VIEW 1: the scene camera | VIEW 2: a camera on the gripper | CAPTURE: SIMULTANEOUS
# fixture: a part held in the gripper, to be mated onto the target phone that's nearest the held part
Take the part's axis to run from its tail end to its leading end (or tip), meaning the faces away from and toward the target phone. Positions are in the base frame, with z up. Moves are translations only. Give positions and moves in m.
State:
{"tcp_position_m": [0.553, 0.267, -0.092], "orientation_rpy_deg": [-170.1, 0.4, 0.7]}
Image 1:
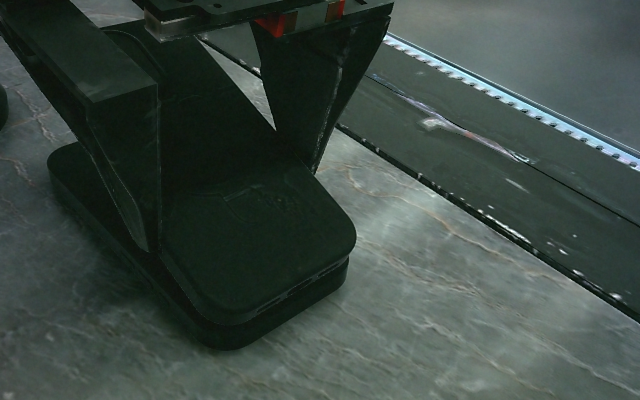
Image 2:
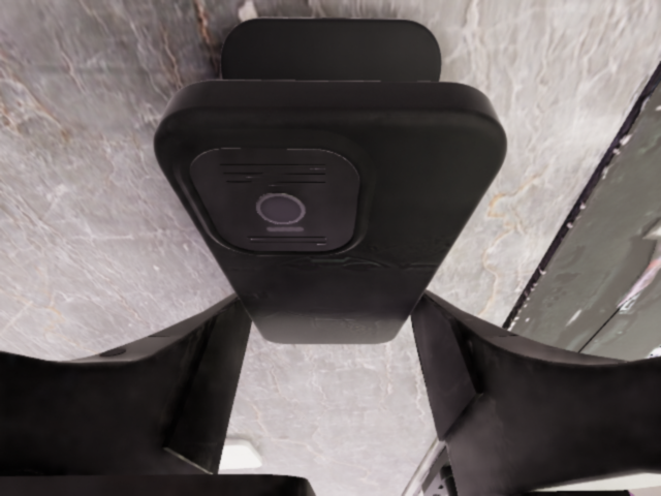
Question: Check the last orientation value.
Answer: [-170.1, 0.4, 0.7]
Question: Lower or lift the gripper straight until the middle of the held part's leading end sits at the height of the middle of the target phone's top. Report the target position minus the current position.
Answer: [0.000, 0.000, -0.025]
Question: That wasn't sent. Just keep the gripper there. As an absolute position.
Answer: [0.553, 0.267, -0.092]
